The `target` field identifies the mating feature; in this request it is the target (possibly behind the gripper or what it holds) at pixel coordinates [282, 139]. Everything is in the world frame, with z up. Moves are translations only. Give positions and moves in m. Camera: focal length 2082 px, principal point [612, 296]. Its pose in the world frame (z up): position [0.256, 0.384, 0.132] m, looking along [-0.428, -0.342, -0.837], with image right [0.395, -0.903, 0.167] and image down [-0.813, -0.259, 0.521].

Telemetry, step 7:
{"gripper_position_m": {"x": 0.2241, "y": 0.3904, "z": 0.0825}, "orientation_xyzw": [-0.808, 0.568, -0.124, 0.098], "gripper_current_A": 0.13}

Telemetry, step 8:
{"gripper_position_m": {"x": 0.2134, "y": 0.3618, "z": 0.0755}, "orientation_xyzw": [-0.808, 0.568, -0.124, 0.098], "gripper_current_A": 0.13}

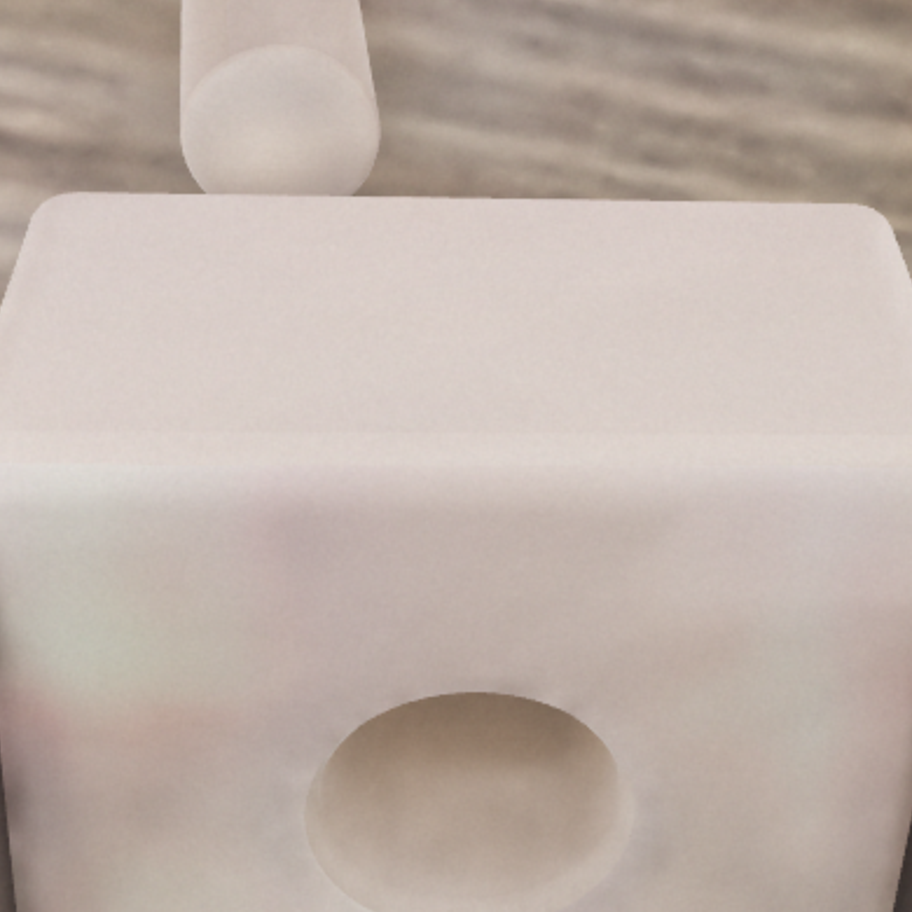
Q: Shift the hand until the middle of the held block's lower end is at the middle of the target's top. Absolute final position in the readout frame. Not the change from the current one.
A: {"x": 0.2177, "y": 0.3697, "z": 0.0561}

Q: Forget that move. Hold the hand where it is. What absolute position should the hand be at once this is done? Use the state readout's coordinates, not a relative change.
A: {"x": 0.2134, "y": 0.3618, "z": 0.0755}
